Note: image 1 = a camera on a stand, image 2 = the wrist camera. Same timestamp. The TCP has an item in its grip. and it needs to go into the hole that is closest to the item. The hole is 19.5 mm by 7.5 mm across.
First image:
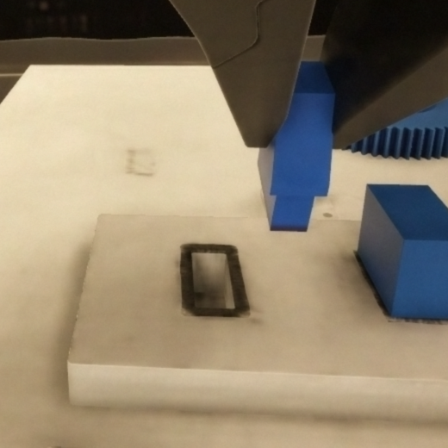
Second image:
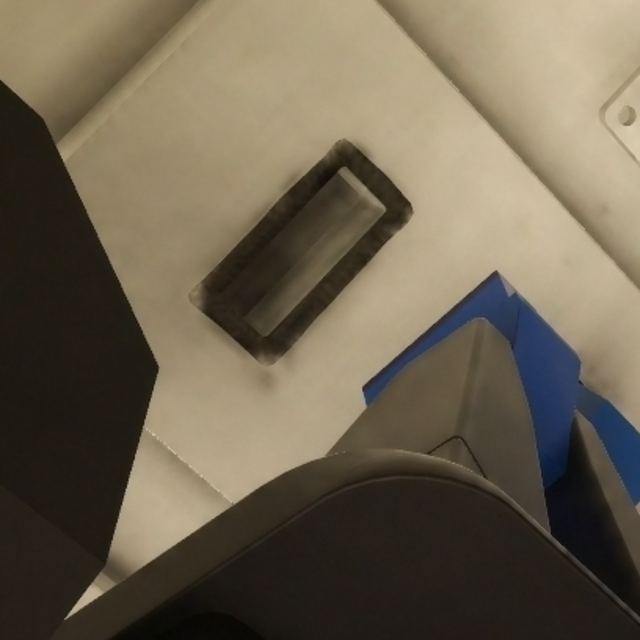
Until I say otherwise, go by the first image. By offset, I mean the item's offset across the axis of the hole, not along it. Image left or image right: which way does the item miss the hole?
Image right
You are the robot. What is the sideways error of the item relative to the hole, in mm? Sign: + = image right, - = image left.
+12 mm
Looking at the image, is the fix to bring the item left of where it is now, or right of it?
The fix is to bring it left.
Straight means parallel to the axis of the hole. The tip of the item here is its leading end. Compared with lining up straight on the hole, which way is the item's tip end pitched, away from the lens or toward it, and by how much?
Away from the lens, 15.7°
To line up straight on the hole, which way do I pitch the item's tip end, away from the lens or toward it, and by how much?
Toward the lens, 15.7°
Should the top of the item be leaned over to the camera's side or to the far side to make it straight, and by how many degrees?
To the far side, 15.7 degrees.
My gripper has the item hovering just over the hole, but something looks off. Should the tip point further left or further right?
Further right.
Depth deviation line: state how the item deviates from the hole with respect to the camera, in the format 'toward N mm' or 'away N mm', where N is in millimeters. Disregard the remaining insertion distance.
away 4 mm
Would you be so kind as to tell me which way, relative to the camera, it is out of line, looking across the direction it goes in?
Away from the camera
